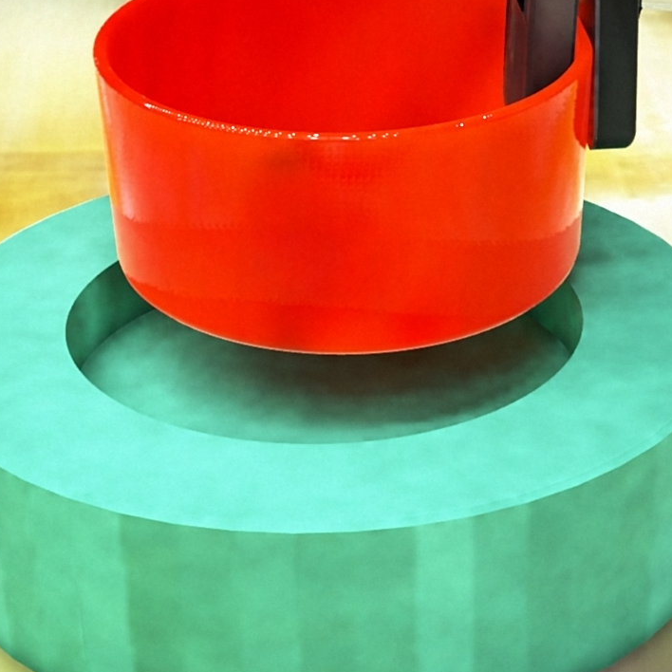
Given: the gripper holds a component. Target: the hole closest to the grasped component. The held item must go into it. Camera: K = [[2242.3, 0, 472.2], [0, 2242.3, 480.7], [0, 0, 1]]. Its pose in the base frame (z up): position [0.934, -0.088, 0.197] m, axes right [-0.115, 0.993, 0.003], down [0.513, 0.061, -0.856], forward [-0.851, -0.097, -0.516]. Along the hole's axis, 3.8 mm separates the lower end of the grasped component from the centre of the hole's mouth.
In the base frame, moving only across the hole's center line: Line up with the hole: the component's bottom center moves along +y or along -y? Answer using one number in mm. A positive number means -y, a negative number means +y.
1.2
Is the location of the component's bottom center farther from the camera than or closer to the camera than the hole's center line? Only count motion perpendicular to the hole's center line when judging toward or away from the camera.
Farther
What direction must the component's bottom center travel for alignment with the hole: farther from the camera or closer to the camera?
Closer
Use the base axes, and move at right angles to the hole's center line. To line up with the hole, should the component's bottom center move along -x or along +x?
+x
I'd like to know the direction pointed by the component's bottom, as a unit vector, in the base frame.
[-0.03, 0.00, -1.00]
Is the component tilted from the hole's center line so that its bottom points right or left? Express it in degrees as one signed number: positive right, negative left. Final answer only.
0
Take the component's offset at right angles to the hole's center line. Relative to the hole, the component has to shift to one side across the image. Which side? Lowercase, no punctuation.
left
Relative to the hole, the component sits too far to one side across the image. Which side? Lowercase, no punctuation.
right
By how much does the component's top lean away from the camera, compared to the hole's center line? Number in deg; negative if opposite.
-1
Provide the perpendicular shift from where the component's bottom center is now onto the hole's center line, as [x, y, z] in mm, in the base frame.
[15.8, -1.2, 0.0]
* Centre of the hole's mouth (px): [325, 315]
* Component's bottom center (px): [349, 247]
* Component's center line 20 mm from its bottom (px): [346, 128]
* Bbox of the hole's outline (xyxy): [65, 209, 583, 443]
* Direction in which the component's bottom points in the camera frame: [0.00, 0.84, 0.54]
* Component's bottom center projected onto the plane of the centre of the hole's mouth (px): [350, 270]
